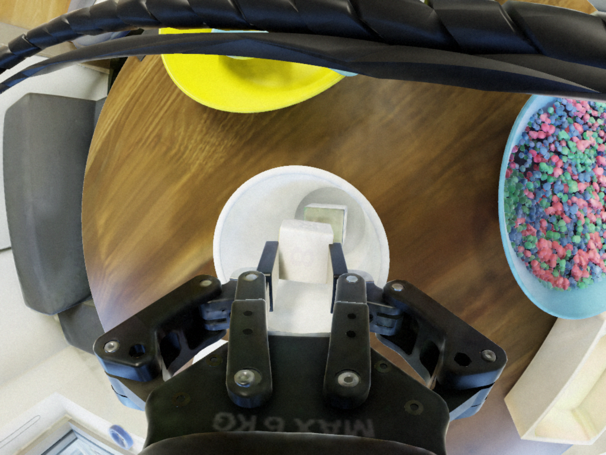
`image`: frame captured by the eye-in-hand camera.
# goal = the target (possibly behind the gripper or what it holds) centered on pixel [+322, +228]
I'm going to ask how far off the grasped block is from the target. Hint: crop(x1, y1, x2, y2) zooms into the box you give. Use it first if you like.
crop(270, 180, 380, 290)
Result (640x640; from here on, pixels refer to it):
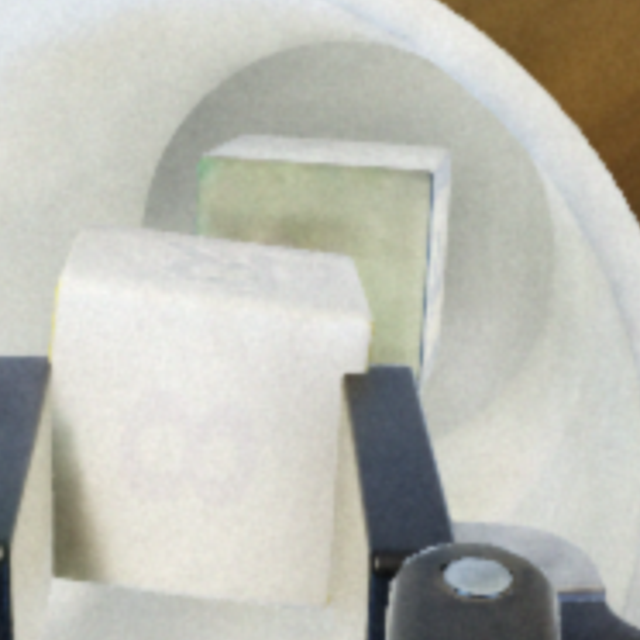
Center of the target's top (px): (306, 282)
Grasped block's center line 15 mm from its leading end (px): (198, 410)
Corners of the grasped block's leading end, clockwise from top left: (81, 218), (355, 254), (314, 513), (51, 478)
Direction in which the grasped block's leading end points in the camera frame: [0.02, -0.22, 0.98]
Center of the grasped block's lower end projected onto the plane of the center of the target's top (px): (258, 309)

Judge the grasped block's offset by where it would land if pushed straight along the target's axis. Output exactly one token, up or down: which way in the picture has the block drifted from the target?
down

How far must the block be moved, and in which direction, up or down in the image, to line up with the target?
3.7 mm up

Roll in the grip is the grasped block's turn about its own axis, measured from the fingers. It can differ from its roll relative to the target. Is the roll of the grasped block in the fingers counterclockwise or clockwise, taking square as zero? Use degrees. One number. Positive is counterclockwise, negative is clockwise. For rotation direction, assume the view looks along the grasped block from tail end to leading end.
-6

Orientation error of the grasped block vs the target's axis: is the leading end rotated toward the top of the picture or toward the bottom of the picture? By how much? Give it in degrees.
2° up

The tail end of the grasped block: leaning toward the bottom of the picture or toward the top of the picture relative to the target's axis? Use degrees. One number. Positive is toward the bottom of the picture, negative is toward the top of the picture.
2

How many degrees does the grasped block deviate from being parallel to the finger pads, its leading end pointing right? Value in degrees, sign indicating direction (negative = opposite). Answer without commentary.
0

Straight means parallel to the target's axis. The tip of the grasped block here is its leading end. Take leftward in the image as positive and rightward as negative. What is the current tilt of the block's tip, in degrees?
12°

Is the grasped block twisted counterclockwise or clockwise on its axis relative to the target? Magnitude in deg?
5° clockwise

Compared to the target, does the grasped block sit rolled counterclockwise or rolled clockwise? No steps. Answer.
Clockwise
